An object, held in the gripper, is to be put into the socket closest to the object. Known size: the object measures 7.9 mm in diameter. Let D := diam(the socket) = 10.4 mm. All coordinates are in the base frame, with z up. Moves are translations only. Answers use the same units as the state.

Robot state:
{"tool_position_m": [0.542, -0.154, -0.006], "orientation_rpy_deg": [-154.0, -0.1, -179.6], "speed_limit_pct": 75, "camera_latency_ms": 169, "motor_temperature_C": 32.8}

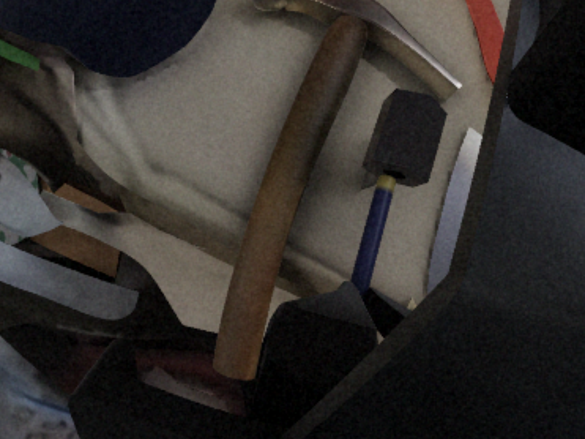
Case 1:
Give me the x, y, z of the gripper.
[0.542, -0.154, -0.006]

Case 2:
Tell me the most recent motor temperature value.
32.8 C
